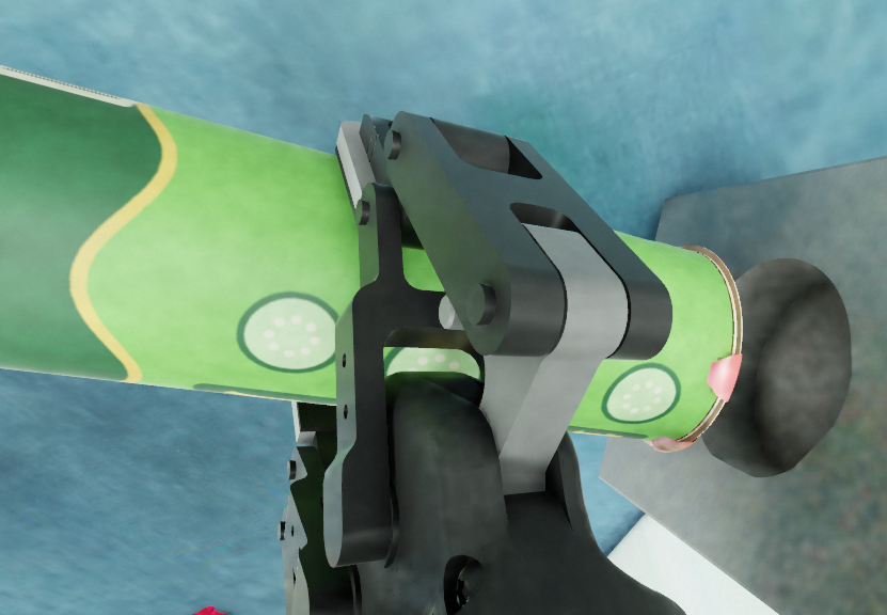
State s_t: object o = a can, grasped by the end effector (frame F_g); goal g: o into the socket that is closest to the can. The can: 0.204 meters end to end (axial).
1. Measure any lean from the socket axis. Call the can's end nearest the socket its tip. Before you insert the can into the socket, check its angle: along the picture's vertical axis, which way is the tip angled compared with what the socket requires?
Up
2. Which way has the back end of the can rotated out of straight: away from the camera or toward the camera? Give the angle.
Toward the camera, 3°
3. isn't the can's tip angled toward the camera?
no
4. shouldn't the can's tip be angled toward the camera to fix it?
yes
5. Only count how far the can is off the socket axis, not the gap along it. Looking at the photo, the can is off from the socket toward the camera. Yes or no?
No
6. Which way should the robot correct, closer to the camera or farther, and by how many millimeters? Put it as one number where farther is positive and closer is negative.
-19 mm
